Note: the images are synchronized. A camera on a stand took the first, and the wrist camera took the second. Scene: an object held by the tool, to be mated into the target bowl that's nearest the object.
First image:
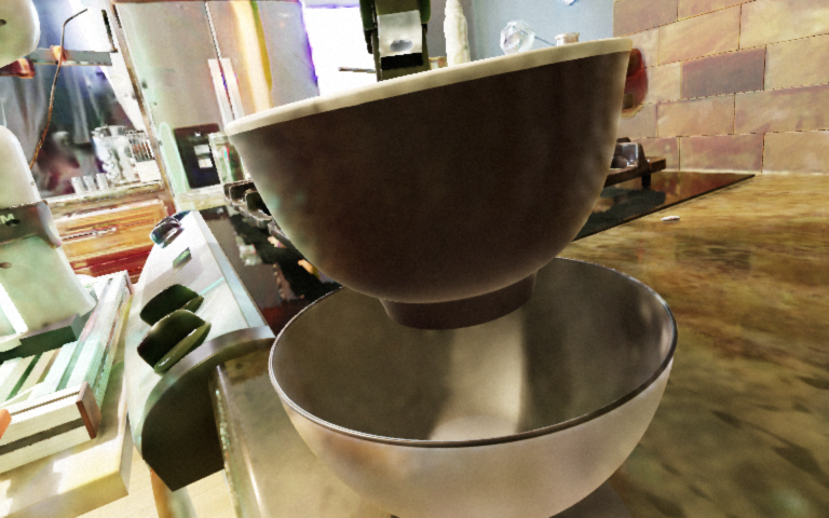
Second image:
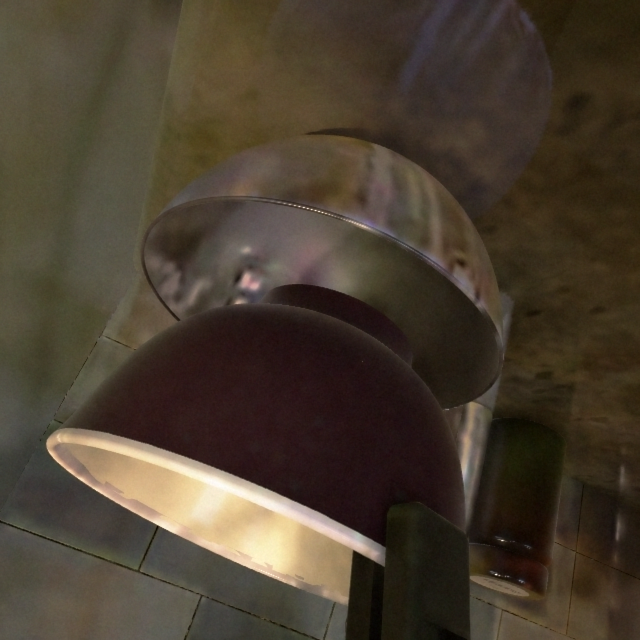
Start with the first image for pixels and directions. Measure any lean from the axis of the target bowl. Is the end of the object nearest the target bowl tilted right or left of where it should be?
right

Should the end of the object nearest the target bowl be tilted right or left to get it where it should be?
left

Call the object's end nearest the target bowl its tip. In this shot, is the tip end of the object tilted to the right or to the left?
It's tilted to the right.

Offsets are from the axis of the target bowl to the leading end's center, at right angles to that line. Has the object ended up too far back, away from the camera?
Yes
